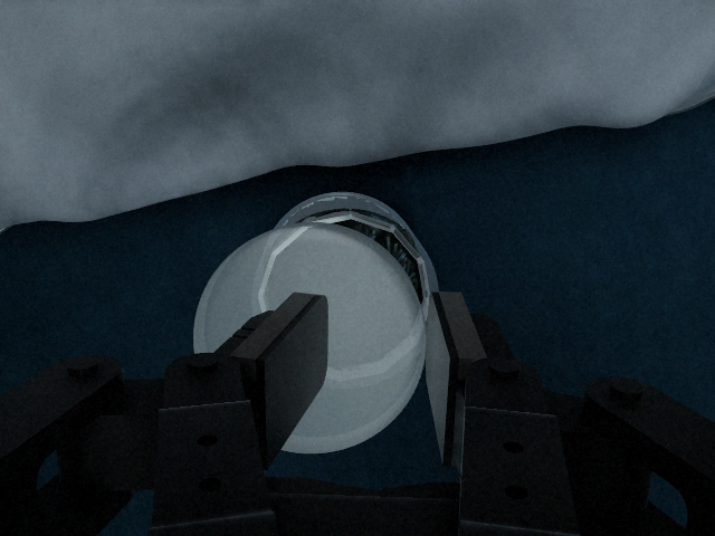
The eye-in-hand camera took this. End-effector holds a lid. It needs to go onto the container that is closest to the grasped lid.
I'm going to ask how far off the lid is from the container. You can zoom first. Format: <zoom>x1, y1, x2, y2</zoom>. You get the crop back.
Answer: <zoom>50, 50, 490, 490</zoom>
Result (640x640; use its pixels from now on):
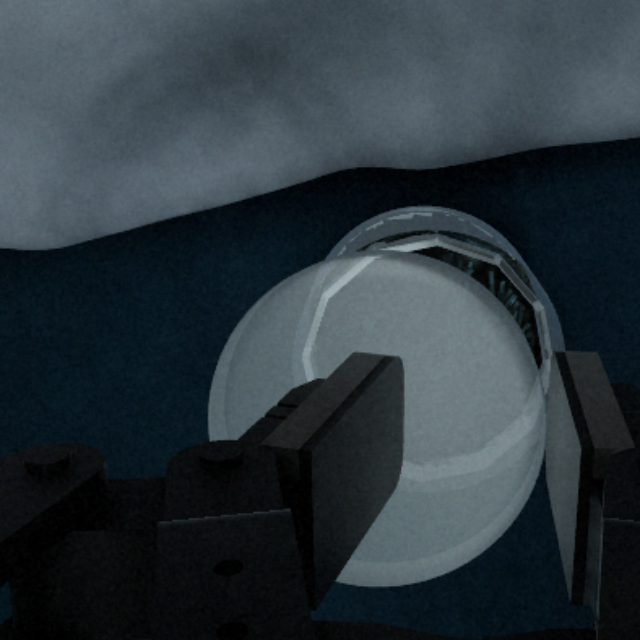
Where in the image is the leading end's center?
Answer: (382, 409)
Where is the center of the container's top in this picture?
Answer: (429, 363)
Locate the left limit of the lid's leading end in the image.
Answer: (224, 415)
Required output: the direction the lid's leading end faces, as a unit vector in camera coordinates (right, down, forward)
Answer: [0.02, -0.12, 0.99]
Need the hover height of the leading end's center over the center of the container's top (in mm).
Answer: 20
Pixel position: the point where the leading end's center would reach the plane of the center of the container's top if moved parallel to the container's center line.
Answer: (383, 374)
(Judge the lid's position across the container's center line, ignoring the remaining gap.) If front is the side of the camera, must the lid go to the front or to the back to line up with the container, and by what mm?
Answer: To the front, 2 mm.
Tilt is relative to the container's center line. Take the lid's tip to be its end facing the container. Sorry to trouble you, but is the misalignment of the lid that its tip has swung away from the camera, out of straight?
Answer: Yes
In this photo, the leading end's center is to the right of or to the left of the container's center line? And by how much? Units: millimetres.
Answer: 9 mm left
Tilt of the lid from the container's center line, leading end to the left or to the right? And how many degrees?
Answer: 4.1 degrees right
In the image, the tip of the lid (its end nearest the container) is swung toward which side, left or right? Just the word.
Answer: right
